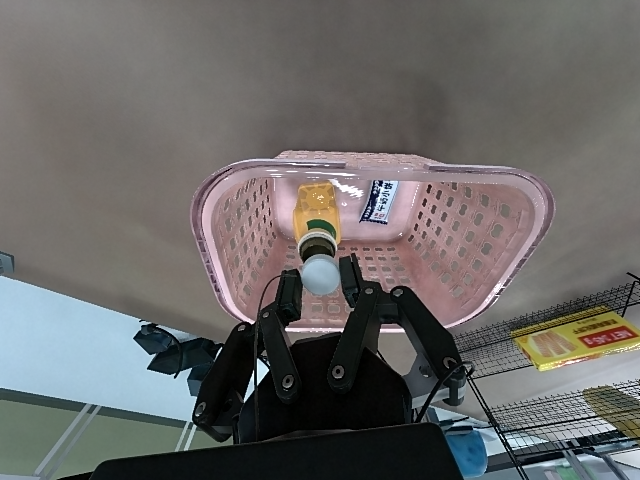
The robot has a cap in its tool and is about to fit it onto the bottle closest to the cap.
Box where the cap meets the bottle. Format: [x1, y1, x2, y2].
[280, 200, 380, 300]
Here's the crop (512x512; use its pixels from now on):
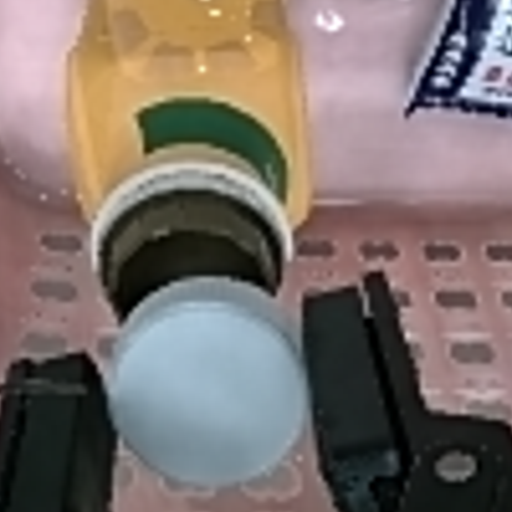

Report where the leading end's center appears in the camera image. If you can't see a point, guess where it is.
(211, 370)

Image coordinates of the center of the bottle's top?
(191, 293)

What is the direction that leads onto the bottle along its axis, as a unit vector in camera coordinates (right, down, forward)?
[-0.01, -0.55, 0.83]

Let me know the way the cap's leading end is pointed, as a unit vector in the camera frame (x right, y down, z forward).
[0.07, -0.25, 0.97]

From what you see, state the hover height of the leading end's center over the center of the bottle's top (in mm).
9

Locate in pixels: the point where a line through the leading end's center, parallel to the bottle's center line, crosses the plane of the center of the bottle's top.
(210, 339)

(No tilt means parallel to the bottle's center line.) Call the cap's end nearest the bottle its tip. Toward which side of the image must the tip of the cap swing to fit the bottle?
Left

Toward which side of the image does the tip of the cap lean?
Right

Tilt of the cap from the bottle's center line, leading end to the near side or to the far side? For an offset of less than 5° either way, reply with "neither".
far side

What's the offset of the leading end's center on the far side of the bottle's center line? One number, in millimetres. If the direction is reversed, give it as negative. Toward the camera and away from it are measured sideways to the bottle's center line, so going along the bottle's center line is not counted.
12
